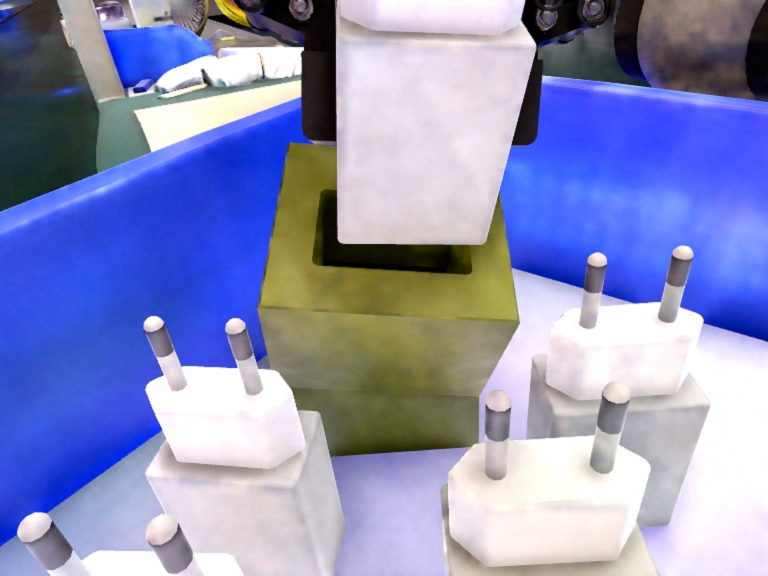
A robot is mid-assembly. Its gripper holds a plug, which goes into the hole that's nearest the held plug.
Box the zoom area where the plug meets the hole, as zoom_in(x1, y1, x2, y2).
zoom_in(220, 0, 610, 390)
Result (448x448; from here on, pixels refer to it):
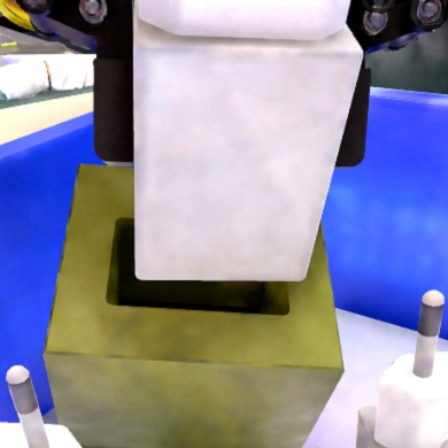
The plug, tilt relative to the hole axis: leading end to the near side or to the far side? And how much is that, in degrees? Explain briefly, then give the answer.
If it were straight, the plug would be seen about 43° from end-on
It's seen about 52° from end-on
Its rear end leans 52 - 43 = 9° to the far side, so its leading end points to the near side
Answer: 9 degrees to the near side
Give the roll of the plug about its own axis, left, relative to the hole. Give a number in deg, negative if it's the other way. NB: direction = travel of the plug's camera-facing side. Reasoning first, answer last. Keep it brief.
Across its leading end, its midline runs from (135, 248) to (296, 249)
Matched to the hole, that would run from (135, 245) to (297, 253)
So it's rolled about 4° right
Answer: -4
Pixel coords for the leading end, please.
(216, 249)
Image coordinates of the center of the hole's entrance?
(198, 264)
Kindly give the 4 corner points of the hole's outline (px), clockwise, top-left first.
(115, 216), (281, 228), (290, 316), (104, 304)
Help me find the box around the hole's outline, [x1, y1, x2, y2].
[104, 216, 290, 316]
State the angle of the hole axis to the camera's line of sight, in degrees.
42
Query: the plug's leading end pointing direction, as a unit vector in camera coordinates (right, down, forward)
[-0.06, 0.69, 0.72]
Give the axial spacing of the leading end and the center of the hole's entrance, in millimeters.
6.5
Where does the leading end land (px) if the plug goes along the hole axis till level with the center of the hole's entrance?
(213, 267)
